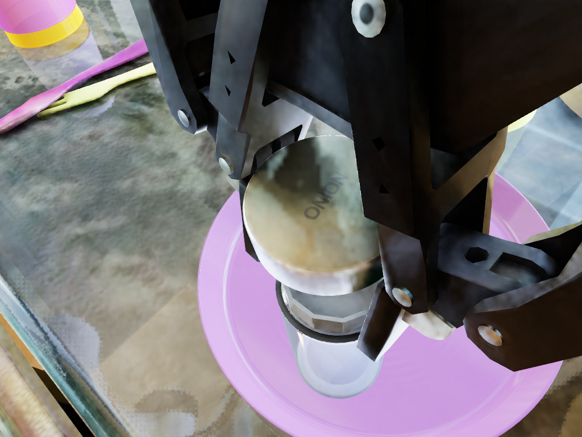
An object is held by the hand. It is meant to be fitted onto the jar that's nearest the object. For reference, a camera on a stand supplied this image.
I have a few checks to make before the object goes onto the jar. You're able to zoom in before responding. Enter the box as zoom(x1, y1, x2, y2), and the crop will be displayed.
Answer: zoom(240, 140, 510, 410)
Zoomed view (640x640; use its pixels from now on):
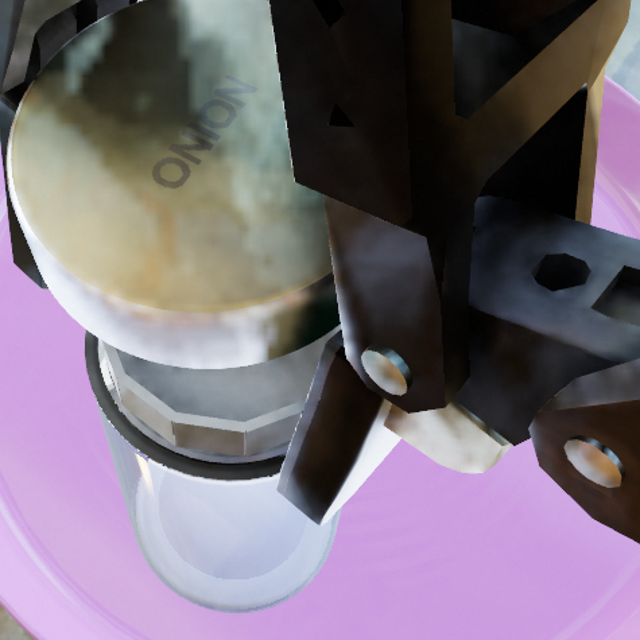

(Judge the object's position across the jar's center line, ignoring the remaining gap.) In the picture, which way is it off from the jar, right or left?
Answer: left

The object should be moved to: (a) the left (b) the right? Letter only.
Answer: b

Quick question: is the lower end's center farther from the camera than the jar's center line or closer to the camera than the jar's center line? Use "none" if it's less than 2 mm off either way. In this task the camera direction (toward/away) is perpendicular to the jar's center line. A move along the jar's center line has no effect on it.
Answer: none

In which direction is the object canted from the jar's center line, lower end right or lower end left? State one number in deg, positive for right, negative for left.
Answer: 2

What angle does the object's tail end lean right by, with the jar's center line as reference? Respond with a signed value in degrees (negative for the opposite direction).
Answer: -2

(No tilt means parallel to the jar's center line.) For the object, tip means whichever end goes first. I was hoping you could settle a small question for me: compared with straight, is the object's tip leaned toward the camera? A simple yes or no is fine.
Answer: No

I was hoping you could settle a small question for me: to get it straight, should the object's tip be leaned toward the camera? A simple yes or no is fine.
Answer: Yes
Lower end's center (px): (210, 196)
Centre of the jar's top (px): (226, 305)
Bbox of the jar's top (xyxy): [96, 197, 361, 431]
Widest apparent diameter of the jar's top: 265 px
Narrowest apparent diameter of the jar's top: 232 px
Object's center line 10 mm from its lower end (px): (204, 147)
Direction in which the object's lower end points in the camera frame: [0.13, 0.54, 0.83]
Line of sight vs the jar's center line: 29°
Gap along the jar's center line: 29.3 mm
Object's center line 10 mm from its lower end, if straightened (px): (207, 144)
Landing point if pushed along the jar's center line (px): (215, 315)
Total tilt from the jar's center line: 3°
